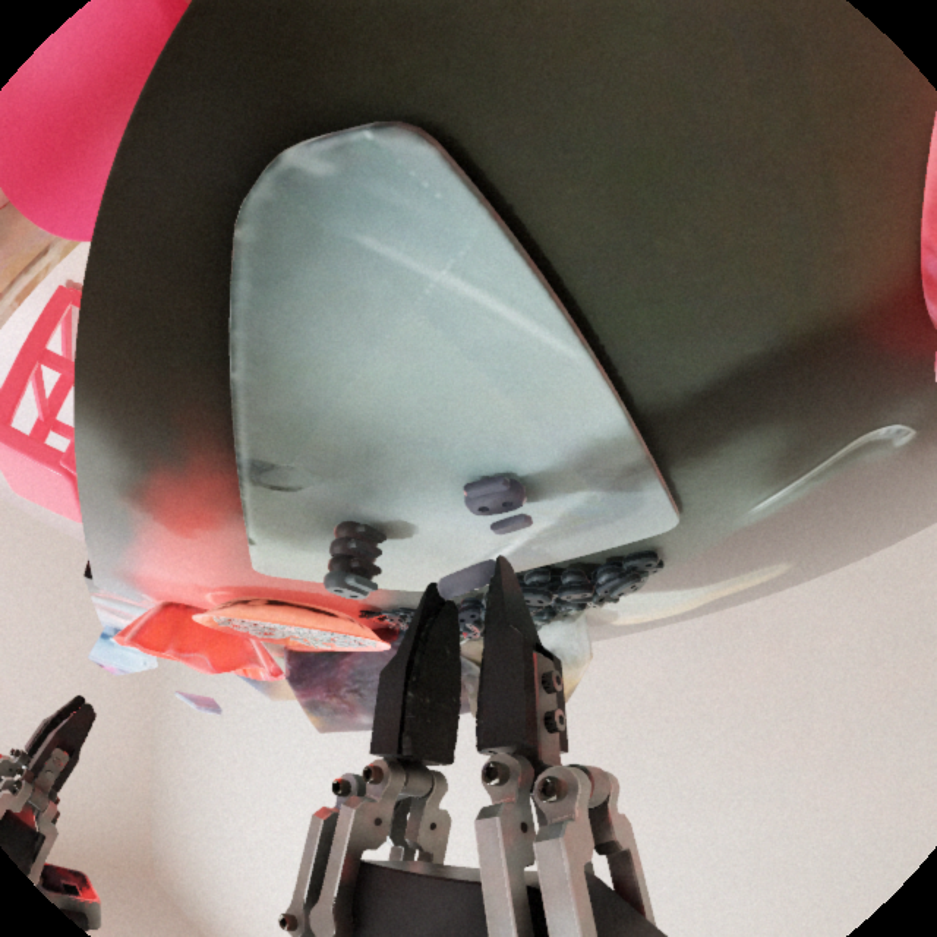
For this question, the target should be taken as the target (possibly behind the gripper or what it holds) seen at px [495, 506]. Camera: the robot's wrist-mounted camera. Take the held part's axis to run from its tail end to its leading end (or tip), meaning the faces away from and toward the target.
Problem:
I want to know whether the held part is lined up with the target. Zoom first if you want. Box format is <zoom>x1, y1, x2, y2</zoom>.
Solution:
<zoom>380, 440, 590, 650</zoom>
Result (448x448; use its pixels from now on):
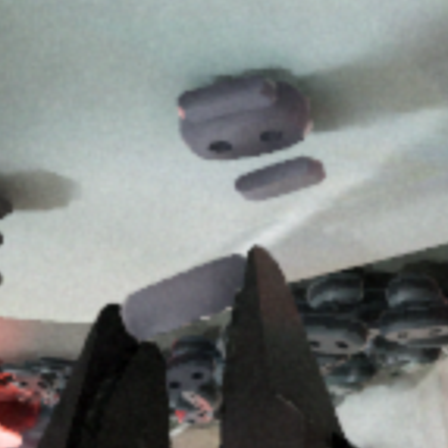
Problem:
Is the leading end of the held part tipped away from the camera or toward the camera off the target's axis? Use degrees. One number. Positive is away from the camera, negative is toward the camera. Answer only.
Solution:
-15
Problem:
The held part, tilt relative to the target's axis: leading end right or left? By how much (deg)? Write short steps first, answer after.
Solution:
Leading end at (182, 275)
10 mm back along its center line: (205, 337)
If it were straight, that would be at (182, 339)
The difference has a component of 22.1 px right
At about 6.79 px/mm, that's 22.1 / 6.79 = 3.3 mm
Its tail end leans asin(3.3 / 10) = 19° that way, so its leading end points left
Answer: left, 19°
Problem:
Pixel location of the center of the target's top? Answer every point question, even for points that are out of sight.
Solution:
(246, 141)
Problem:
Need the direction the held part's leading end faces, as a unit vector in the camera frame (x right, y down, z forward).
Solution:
[-0.35, -0.89, 0.29]
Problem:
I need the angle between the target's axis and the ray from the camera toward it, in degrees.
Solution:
63°
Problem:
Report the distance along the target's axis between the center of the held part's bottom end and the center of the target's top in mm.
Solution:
23.0 mm
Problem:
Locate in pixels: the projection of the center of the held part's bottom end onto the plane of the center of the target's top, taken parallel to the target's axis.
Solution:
(180, 139)
